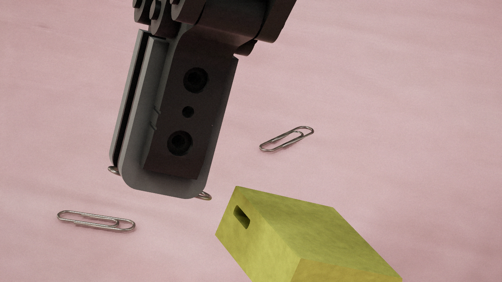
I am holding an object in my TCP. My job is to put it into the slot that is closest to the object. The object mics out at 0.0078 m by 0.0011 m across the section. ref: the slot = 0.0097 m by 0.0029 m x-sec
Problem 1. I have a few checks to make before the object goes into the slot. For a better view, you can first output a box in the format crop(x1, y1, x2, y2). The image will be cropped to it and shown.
crop(170, 170, 270, 270)
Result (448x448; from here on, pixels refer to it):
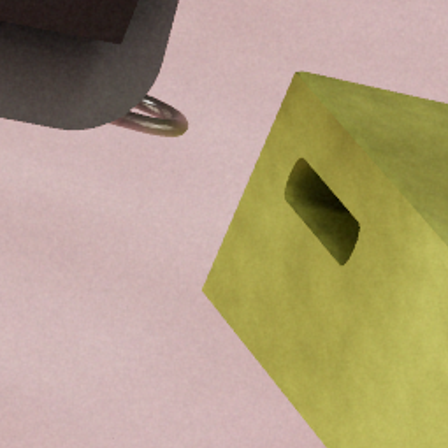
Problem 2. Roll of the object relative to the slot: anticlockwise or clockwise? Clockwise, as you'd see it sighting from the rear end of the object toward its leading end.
anticlockwise
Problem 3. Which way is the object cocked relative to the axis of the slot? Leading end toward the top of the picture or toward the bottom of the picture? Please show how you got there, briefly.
Leading end at (186, 124)
10 mm back along its center line: (26, 79)
If it were straight, that would be at (37, 91)
The difference has a component of 10.0 px toward the top of the picture
At about 17.45 px/mm, that's 10.0 / 17.45 = 0.6 mm
Its rear end leans asin(0.6 / 10) = 3° that way, so its leading end points toward the bottom of the picture
=> down
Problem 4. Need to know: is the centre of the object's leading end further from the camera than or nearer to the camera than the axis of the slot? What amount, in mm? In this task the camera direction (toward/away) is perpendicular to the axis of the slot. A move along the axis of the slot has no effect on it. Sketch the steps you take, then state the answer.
Leading end at (186, 124), slot at (321, 211)
Gap along the axis ≈ 9.3 mm
Pushed straight in, it lands at (321, 153)
Its miss has a component of 11.8 px further from the camera
Scale that way ≈ 8.71 px/mm
Offset = 11.8 / 8.71 = 1.4 mm
=> further, 1.4 mm
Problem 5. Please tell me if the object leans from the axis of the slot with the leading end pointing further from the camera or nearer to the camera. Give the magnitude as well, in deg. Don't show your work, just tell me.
nearer, 13 degrees
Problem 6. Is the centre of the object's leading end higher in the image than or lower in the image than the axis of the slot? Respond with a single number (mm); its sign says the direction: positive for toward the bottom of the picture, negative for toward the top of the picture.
-3.3
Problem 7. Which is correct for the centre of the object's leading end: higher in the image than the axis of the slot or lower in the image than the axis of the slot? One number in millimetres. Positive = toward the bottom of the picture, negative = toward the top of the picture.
-3.3
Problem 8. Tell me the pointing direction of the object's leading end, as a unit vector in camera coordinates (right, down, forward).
[0.91, 0.27, 0.30]
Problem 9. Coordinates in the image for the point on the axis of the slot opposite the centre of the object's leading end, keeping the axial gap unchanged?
(185, 182)
